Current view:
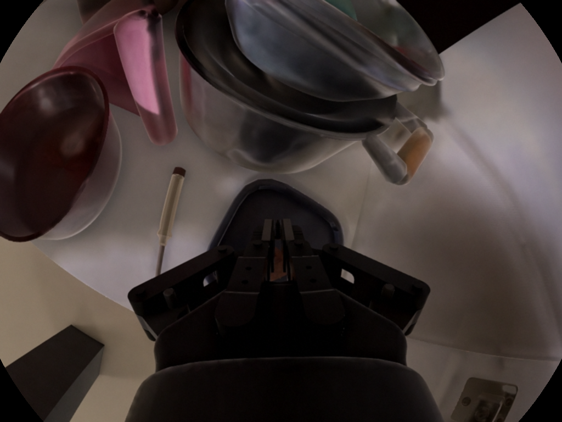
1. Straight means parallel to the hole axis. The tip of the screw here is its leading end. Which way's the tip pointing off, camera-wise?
Toward the camera.

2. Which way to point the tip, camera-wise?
Away from the camera.

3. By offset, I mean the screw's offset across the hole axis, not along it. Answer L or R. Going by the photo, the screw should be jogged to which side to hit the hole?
L

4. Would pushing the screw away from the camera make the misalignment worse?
No

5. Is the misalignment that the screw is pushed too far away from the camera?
No
